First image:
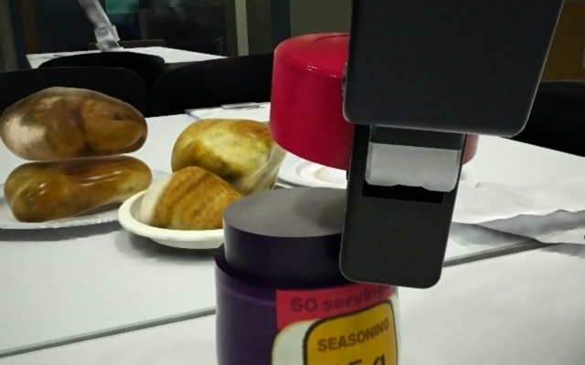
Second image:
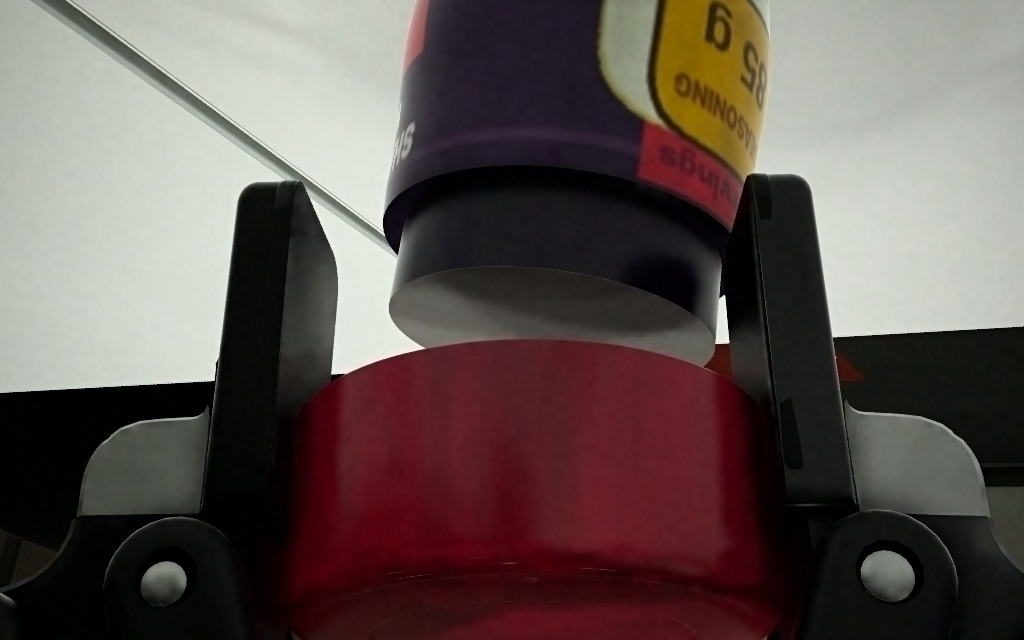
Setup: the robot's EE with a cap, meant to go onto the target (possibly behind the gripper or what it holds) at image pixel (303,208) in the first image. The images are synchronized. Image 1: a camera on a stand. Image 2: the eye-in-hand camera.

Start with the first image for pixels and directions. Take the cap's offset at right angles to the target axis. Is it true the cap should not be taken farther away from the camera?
No

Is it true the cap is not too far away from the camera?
Yes

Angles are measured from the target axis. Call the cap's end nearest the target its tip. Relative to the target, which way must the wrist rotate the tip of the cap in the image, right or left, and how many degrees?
Right, 6 degrees

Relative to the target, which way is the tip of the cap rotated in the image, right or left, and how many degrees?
Left, 6 degrees

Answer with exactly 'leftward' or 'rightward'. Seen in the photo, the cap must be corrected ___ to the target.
leftward

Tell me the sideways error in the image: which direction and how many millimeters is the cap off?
Right, 17 mm

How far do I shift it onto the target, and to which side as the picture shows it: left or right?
17 mm to the left

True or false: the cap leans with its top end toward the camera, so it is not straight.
True

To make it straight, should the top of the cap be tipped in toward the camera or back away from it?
It should be tipped 8 degrees back away from the camera.

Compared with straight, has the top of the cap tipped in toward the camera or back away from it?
It has tipped 8 degrees in toward the camera.
